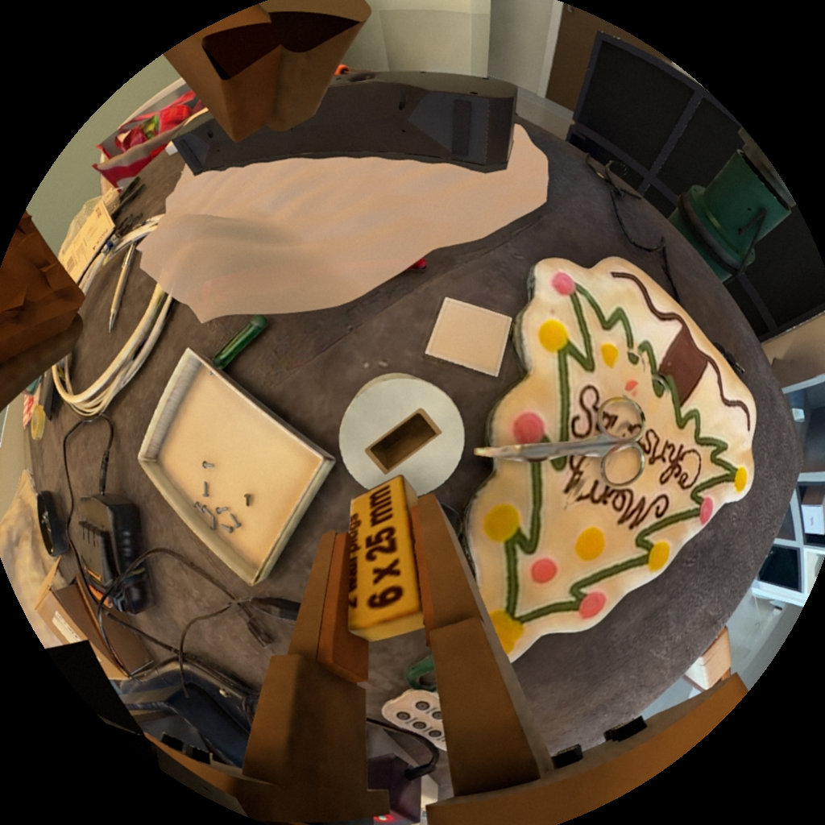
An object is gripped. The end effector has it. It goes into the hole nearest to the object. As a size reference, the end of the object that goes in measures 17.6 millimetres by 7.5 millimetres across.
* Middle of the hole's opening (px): [403, 441]
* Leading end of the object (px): [382, 492]
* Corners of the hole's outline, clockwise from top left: [368, 449], [419, 410], [436, 433], [387, 470]
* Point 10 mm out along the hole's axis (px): [406, 451]
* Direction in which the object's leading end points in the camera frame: [-0.10, -0.42, 0.90]
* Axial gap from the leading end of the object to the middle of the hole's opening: 9 mm
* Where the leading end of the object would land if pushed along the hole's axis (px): [382, 480]

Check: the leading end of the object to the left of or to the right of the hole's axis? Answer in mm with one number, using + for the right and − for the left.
-8

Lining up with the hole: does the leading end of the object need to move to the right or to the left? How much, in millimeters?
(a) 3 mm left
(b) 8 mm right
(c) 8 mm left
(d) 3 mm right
b

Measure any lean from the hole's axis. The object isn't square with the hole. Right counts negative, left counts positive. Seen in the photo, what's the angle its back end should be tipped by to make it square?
-2°

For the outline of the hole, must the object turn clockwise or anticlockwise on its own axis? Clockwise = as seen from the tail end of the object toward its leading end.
Anticlockwise

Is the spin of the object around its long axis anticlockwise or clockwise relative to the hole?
Clockwise

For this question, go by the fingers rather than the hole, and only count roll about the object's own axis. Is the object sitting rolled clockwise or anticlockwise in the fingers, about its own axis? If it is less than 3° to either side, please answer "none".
Anticlockwise

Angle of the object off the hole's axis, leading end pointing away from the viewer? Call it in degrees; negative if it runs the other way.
-15

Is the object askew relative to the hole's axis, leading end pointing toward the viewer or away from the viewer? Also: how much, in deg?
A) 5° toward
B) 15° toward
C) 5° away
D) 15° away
B

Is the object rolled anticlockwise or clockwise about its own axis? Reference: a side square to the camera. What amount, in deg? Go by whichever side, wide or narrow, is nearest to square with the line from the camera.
Anticlockwise, 32°

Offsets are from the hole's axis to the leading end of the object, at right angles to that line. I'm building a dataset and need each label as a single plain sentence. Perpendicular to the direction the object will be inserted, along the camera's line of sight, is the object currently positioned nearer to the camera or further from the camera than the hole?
It is positioned further from the camera.
